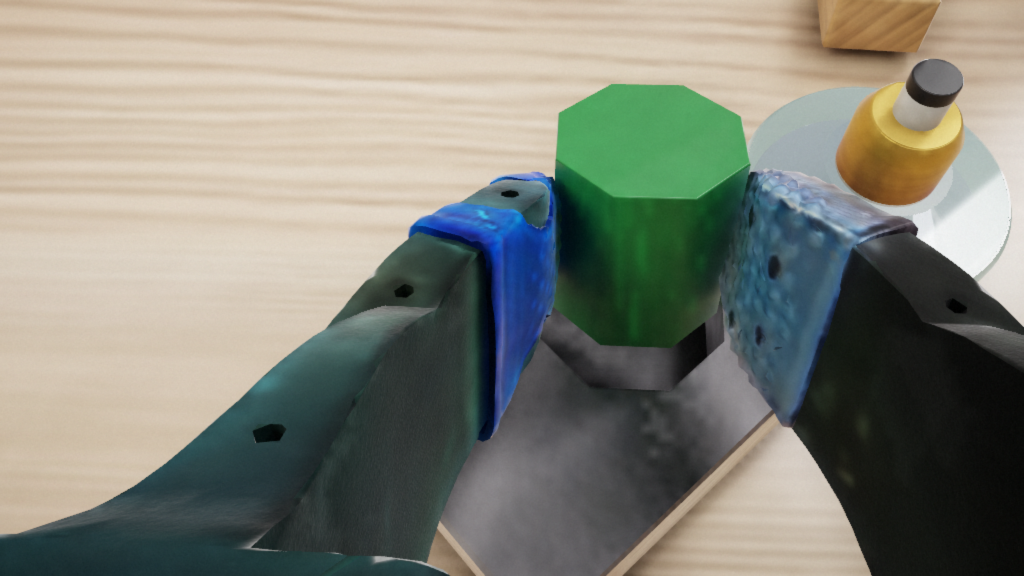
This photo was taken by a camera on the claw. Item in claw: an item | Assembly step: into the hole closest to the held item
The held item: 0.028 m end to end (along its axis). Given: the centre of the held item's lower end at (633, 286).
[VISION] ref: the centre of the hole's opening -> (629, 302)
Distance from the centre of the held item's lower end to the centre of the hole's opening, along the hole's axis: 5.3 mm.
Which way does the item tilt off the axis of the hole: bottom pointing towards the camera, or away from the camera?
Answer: towards
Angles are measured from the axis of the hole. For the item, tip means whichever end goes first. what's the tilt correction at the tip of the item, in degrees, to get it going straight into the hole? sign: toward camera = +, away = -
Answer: -15°
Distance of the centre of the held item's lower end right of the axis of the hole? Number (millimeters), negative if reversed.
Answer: 0
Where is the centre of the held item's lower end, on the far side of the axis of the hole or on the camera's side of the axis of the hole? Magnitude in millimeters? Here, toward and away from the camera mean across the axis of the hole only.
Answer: 0 mm
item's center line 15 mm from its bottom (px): (641, 212)
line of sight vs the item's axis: 44 deg
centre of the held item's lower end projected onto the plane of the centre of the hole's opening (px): (630, 302)
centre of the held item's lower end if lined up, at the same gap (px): (631, 287)
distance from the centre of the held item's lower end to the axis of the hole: 0 mm
